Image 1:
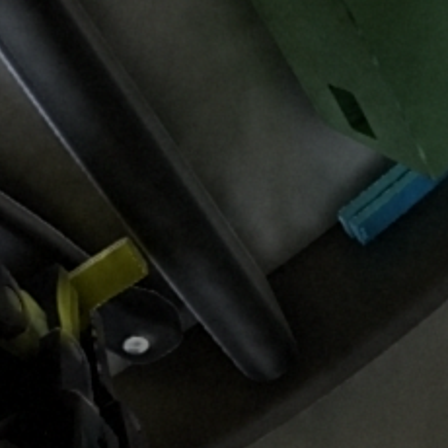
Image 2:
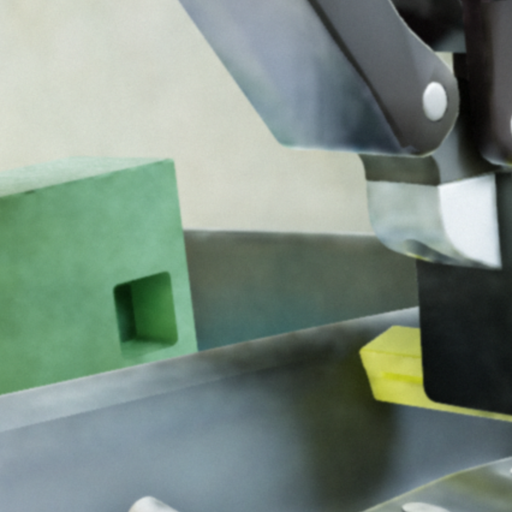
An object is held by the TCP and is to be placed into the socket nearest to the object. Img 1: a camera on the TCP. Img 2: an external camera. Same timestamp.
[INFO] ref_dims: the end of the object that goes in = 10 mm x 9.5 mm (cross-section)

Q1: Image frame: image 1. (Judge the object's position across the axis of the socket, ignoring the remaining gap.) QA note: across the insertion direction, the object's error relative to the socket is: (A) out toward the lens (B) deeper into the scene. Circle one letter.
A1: B
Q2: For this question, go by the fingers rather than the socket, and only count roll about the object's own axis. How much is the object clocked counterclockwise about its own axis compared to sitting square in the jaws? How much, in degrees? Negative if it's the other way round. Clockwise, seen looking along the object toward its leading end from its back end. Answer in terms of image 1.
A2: +15
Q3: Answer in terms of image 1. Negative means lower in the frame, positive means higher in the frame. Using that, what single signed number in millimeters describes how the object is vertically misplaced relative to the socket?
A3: +1.9 mm
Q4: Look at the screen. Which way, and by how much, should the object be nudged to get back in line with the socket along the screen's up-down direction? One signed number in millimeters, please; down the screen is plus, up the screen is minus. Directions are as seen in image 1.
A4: +1.9 mm
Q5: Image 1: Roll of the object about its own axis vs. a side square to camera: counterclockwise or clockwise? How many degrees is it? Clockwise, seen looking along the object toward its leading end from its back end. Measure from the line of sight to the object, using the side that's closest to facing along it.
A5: Clockwise, 10°
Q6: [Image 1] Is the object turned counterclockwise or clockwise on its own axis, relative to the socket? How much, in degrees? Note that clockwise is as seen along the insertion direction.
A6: Counterclockwise, 14°
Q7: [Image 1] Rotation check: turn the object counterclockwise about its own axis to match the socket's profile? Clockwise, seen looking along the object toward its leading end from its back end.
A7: No
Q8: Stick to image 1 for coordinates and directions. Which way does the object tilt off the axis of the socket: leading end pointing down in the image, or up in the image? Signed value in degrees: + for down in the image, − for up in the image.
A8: +1
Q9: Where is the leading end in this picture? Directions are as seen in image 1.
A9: (138, 253)
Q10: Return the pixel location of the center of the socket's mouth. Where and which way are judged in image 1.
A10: (351, 111)
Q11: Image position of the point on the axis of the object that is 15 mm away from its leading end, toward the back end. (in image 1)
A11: (87, 286)
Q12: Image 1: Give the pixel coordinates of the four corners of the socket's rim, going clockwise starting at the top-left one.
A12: (326, 83), (352, 92), (378, 141), (351, 128)
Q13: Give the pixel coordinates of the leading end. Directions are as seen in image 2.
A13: (382, 362)
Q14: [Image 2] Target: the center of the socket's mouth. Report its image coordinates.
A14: (146, 315)
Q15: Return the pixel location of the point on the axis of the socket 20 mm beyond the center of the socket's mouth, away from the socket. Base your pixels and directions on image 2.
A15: (214, 323)
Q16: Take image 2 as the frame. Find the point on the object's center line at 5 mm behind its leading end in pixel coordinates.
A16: (404, 365)
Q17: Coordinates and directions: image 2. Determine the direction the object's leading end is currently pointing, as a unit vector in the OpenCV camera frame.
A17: [-0.67, -0.07, 0.74]
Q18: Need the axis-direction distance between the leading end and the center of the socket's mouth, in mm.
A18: 62.9 mm
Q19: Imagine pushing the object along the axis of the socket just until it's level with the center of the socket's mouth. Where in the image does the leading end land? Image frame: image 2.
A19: (145, 331)
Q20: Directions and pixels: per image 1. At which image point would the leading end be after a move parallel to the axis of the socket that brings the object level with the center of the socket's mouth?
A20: (345, 107)
